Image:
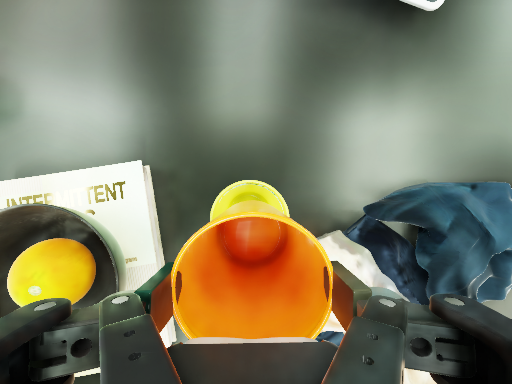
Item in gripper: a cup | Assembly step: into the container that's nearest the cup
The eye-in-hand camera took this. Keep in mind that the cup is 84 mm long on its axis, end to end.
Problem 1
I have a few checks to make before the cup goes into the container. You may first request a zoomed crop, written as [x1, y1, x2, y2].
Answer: [140, 140, 340, 340]
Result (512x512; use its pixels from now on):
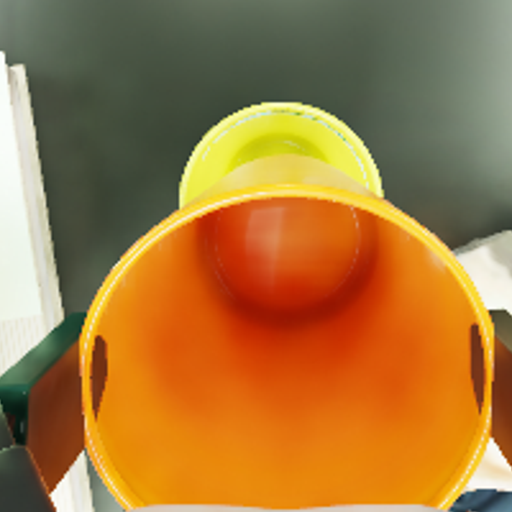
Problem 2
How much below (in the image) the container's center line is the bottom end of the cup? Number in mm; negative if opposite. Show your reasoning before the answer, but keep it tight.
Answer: Leading end at (286, 239), container at (281, 204)
Gap along the axis ≈ 39.2 mm
Pushed straight in, it lands at (284, 223)
Its miss has a component of 19.0 px toward the bottom of the picture
Scale that way ≈ 2.64 px/mm
Offset = 19.0 / 2.64 = 7.2 mm
Answer: 7.2
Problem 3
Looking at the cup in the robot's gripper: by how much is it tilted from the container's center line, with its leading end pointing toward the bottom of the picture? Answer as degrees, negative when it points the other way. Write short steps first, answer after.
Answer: Leading end at (286, 239)
50 mm back along its center line: (287, 310)
If it were straight, that would be at (290, 273)
The difference has a component of 37.8 px toward the bottom of the picture
At about 4.27 px/mm, that's 37.8 / 4.27 = 8.9 mm
Its rear end leans asin(8.9 / 50) = 10° that way, so its leading end points toward the top of the picture
Answer: -10
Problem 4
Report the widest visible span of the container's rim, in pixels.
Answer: 194 px
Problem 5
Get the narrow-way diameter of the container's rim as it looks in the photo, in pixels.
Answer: 191 px
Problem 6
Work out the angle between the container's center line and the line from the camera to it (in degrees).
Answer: 6 degrees
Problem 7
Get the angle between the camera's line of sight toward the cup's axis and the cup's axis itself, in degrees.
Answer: 19 degrees
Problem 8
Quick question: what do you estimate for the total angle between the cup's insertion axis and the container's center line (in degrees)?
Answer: 10 degrees
